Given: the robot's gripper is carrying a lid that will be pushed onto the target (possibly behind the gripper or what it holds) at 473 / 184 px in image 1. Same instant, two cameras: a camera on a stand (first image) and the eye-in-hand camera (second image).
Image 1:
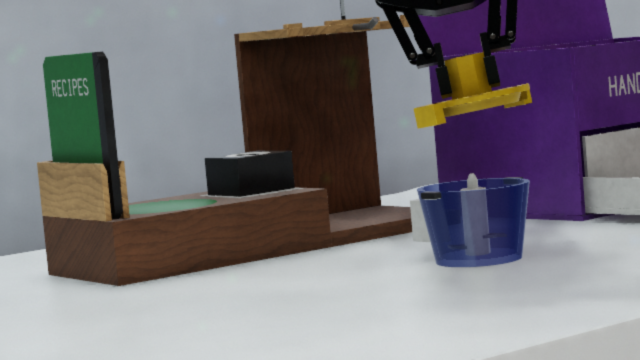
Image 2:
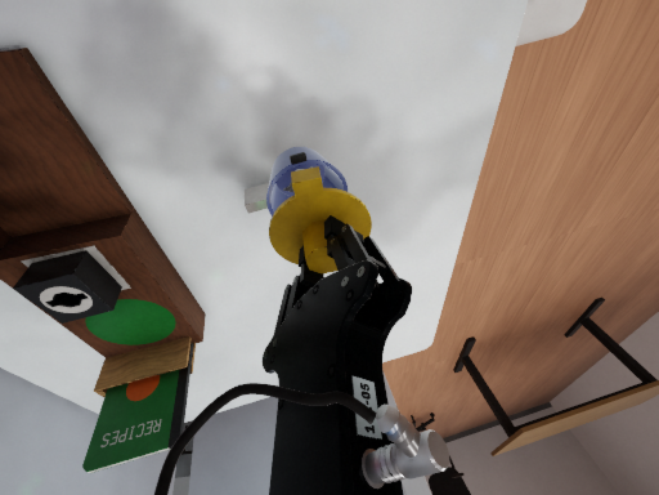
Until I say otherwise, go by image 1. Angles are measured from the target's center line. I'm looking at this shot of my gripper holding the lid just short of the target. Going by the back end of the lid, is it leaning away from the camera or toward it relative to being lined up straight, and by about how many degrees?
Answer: Away from the camera, 2.0°
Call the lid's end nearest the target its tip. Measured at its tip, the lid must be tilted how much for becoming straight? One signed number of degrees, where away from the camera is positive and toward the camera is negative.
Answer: +2.0°
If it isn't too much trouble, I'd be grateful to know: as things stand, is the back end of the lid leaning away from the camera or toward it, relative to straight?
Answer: Away
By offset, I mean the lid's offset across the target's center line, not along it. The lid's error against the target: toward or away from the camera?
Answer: Away
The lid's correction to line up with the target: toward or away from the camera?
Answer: Toward
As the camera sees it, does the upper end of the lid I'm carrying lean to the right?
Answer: No
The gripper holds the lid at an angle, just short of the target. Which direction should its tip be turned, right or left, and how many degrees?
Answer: Left, 7.3 degrees
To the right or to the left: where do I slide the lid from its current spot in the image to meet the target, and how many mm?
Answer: To the left, 5.1 mm
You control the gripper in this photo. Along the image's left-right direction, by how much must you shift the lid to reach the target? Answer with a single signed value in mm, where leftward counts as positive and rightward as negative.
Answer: +5.1 mm
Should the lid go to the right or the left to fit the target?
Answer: It should go to the left.
